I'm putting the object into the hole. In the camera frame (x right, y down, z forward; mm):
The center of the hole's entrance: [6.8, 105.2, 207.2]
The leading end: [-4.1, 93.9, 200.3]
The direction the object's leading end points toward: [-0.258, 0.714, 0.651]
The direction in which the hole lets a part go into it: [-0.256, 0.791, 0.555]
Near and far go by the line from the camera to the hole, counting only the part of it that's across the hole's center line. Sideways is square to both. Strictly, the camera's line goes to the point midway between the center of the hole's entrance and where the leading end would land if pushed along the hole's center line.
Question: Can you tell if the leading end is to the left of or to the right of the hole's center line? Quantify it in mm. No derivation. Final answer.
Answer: 13.0 mm left
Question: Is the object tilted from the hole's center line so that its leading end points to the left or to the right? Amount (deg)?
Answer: 3.2° left
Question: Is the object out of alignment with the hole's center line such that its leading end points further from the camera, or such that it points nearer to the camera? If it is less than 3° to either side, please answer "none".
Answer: Further
